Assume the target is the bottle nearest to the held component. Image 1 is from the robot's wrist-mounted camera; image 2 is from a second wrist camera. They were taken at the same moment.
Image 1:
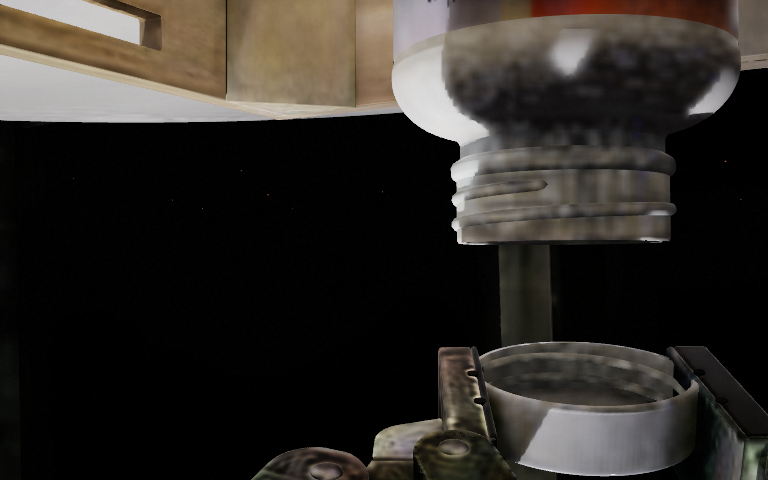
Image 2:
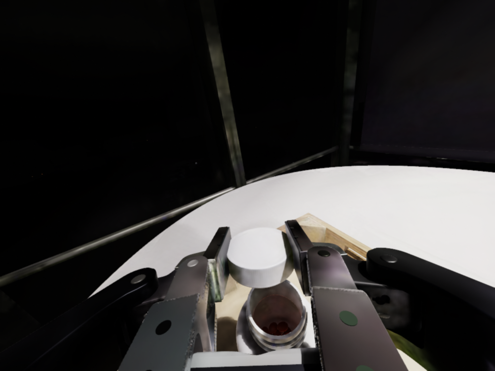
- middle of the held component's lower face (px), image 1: (581, 370)
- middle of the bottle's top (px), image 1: (561, 242)
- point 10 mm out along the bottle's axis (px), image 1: (562, 302)
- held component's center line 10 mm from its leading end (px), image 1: (580, 423)
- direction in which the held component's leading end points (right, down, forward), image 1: [-0.01, -0.99, -0.15]
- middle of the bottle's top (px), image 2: (275, 302)
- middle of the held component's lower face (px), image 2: (260, 260)
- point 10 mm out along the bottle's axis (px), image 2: (273, 292)
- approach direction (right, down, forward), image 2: [0.14, 0.90, 0.41]
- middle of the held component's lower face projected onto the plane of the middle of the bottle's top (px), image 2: (264, 285)
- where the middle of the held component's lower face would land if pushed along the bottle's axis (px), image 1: (579, 244)
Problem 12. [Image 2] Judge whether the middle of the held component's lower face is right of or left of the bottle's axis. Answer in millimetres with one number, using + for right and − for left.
-5.1
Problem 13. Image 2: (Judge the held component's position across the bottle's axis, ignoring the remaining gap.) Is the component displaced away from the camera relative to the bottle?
Yes
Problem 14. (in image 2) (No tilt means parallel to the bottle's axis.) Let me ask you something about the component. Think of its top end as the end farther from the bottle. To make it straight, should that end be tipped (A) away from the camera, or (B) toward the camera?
B
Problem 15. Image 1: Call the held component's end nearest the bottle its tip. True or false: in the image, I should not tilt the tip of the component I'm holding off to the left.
False
